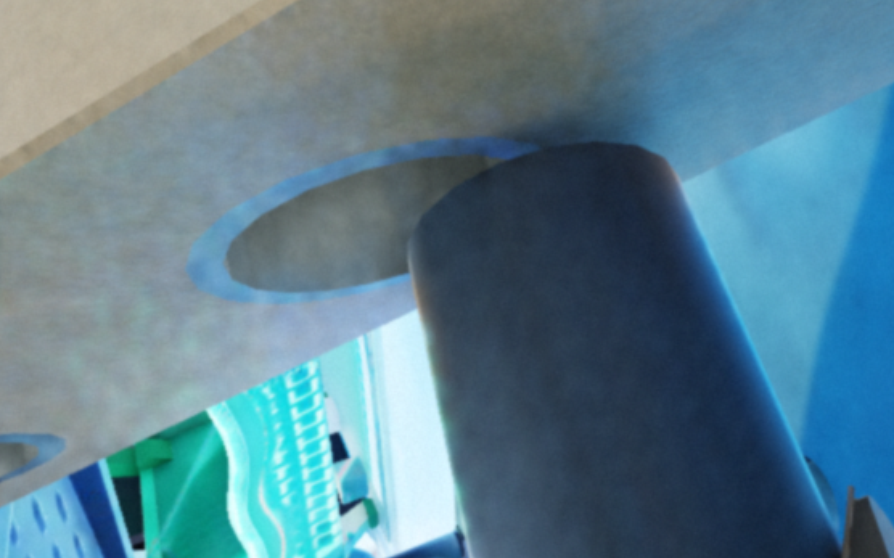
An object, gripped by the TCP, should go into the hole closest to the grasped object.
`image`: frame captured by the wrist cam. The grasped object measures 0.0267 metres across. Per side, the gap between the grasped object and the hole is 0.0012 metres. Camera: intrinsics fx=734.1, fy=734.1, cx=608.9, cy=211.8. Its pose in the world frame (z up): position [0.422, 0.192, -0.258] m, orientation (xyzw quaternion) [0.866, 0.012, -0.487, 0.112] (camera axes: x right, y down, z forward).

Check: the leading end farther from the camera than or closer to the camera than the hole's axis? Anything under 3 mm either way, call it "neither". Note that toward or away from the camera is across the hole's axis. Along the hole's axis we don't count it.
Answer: neither

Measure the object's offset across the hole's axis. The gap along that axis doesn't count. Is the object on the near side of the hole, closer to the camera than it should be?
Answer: Yes

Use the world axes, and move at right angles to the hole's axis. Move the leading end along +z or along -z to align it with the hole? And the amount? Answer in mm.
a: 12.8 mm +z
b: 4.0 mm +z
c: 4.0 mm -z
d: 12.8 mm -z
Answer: a

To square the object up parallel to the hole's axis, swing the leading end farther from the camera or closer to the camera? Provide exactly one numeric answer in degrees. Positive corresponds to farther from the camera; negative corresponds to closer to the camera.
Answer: -12

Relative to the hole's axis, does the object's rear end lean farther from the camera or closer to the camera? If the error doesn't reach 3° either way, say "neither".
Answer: closer

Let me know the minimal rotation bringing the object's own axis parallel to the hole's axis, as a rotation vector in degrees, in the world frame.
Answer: [6, 4, -10]

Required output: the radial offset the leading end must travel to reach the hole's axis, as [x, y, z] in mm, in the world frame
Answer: [-5.3, -3.4, 12.8]

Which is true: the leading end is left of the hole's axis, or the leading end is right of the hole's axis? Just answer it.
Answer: right

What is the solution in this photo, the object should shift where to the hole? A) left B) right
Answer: A

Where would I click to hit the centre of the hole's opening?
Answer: (391, 231)

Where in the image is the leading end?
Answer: (549, 230)

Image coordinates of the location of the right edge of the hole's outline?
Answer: (535, 184)

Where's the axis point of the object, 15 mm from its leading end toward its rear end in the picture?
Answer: (595, 374)

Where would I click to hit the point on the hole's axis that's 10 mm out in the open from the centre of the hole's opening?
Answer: (421, 327)

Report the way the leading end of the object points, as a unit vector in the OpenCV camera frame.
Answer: [-0.31, -0.82, 0.48]

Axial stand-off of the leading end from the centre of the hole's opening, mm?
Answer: 5.5 mm

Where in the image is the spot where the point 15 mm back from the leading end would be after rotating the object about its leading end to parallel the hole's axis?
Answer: (604, 378)

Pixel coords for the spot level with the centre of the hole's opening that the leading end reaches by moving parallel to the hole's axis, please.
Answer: (530, 180)
